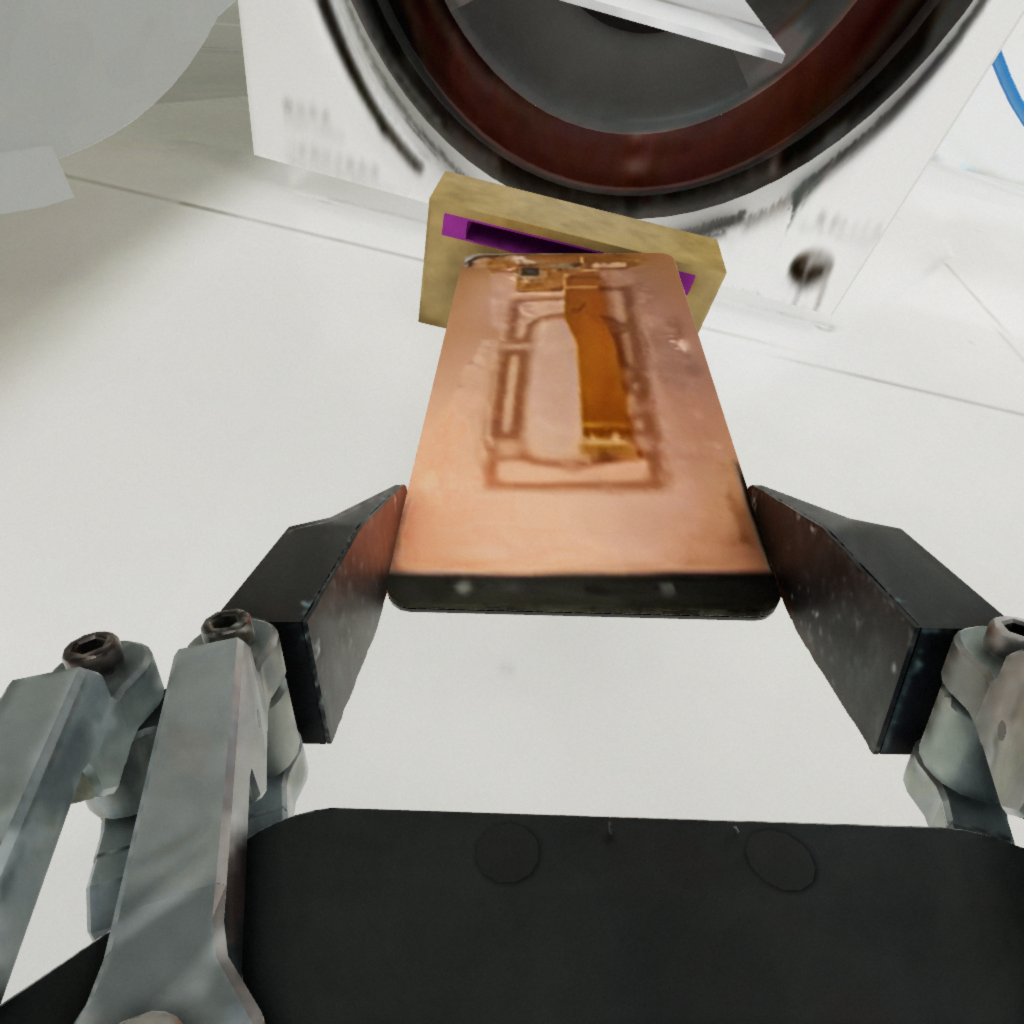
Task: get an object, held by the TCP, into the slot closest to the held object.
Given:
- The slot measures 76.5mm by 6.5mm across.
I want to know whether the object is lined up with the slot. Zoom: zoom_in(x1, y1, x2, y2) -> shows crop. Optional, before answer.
zoom_in(280, 190, 860, 770)
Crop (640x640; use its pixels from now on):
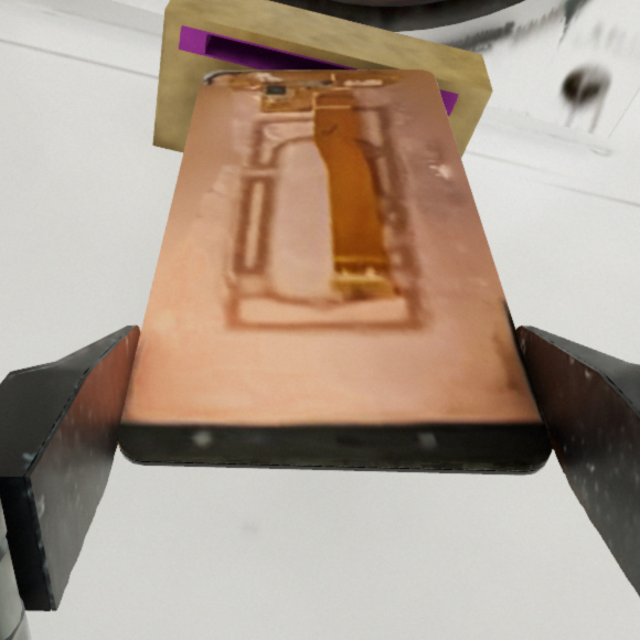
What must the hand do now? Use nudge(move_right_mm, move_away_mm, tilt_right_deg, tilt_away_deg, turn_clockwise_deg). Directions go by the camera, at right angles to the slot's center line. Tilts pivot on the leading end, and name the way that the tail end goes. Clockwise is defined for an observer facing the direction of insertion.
nudge(0.6, 2.6, -4, 0, 12)
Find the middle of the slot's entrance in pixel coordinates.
[318, 71]
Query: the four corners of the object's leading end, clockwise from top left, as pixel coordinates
[209, 69], [426, 68], [424, 78], [210, 79]
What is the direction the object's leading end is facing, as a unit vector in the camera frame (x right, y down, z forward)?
[0.05, -0.72, 0.69]
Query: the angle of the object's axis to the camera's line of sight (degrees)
23°
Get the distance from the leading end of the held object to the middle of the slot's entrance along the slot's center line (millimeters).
7.9 mm
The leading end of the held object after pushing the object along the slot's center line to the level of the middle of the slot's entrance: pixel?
[318, 63]
